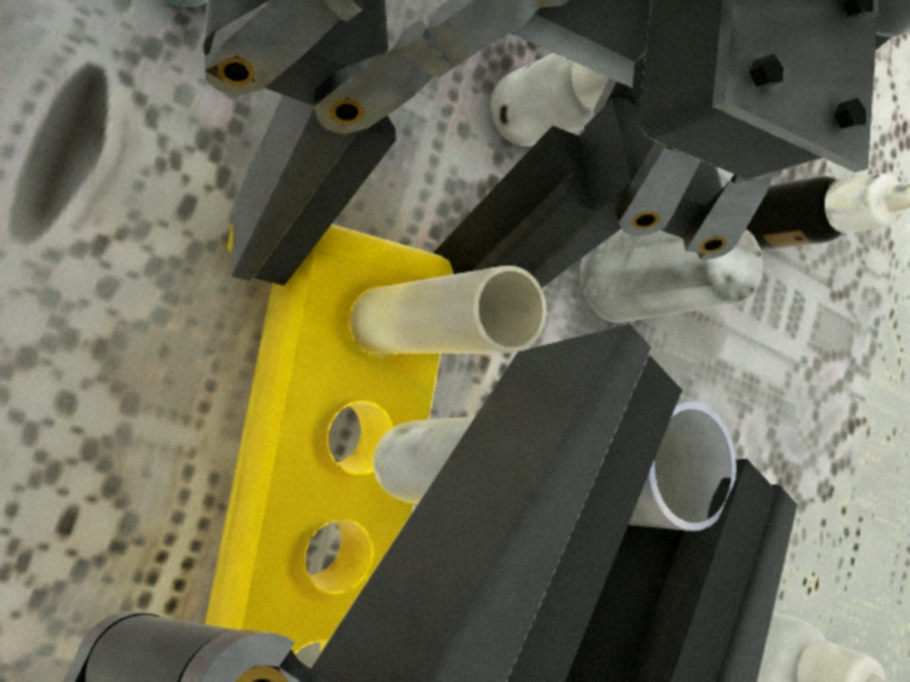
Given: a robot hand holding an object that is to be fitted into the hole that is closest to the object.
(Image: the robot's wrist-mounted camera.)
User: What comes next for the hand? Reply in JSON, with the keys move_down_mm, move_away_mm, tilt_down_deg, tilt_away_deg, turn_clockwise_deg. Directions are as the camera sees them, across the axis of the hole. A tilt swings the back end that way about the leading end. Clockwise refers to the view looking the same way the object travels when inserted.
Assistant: {"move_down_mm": -3.3, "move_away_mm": 4.9, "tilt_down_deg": 6, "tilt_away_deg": -3, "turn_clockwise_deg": 0}
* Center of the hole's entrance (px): x=361, y=437
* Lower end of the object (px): x=398, y=461
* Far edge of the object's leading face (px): x=426, y=467
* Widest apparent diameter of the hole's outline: 70 px
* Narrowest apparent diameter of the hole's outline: 63 px
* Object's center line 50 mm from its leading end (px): x=564, y=463
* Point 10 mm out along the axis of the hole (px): x=380, y=441
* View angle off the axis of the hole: 25.2°
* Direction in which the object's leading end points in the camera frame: [-0.56, 0.10, 0.82]
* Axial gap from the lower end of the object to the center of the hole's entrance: 30.0 mm
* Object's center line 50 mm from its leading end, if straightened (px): x=547, y=495
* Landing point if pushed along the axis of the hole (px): x=338, y=447
